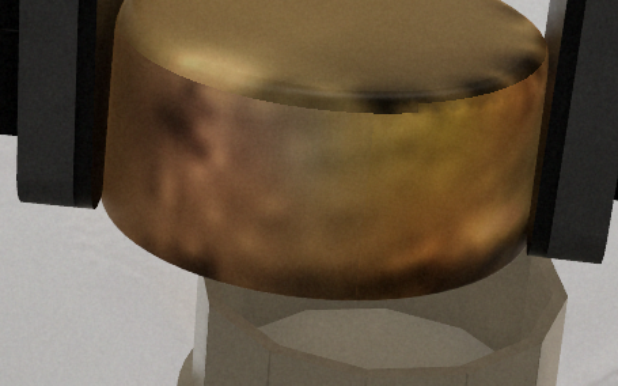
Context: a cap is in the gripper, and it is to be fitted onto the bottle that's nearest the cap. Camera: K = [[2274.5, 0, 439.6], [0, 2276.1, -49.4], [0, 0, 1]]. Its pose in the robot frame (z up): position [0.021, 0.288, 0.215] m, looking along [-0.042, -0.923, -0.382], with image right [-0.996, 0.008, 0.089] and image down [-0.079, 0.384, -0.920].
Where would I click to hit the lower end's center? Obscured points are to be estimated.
[317, 204]
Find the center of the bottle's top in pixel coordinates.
[383, 275]
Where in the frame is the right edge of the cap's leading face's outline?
[531, 226]
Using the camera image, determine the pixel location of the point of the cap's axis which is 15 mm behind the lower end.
[332, 55]
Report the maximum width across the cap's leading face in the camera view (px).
433 px
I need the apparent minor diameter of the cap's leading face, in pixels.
177 px
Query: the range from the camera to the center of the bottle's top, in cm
21.7 cm
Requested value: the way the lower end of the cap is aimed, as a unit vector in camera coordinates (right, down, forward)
[-0.11, 0.95, 0.30]
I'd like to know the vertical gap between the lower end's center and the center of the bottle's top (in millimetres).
5.7 mm
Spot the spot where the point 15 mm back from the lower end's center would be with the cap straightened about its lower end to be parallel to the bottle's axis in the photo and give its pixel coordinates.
[328, 61]
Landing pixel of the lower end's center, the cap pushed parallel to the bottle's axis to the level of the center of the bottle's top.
[313, 257]
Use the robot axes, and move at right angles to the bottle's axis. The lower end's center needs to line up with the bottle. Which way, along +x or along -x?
-x
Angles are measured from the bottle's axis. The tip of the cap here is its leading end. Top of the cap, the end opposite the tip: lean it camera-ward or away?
Camera-ward
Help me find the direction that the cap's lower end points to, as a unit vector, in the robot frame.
[0.02, 0.09, -1.00]
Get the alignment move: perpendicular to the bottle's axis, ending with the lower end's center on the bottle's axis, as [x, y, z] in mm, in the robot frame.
[-6.8, 2.3, 0.0]
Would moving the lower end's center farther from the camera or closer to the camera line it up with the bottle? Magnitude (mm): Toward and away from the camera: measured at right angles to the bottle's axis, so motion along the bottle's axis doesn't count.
closer, 2.2 mm
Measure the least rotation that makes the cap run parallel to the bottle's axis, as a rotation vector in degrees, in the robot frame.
[-5, 1, 0]
